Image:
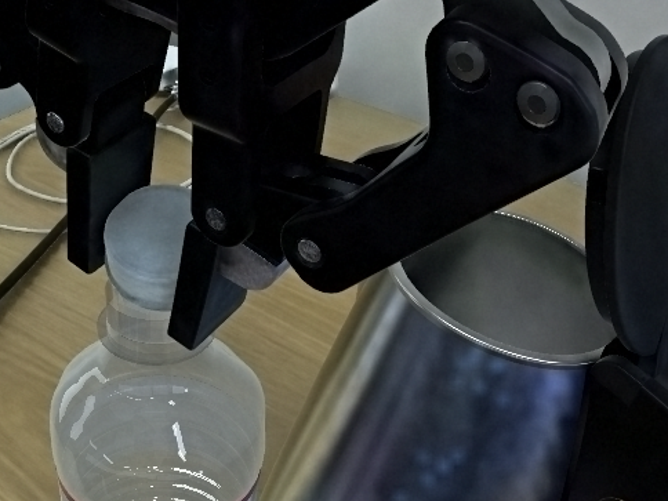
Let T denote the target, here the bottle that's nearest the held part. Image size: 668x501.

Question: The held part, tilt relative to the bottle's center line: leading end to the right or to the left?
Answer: Right
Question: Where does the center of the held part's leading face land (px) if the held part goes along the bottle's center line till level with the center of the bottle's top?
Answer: (166, 292)
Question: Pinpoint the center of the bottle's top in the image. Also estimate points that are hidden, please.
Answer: (155, 287)
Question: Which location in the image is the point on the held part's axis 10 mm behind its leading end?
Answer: (163, 233)
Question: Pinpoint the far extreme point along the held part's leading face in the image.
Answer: (163, 208)
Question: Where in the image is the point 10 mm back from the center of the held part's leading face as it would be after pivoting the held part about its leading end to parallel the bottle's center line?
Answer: (165, 220)
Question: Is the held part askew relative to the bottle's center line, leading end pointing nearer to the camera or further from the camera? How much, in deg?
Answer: 24 deg further
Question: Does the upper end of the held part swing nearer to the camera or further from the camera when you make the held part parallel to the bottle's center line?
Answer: Further
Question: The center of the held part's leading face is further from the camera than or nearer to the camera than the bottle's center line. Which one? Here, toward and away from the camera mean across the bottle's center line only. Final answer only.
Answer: Nearer
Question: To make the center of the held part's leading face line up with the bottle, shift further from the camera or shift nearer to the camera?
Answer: Further
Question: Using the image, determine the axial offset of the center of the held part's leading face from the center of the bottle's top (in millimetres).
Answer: 10.3
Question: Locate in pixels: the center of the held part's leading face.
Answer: (166, 257)
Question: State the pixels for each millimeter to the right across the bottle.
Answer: 4.1
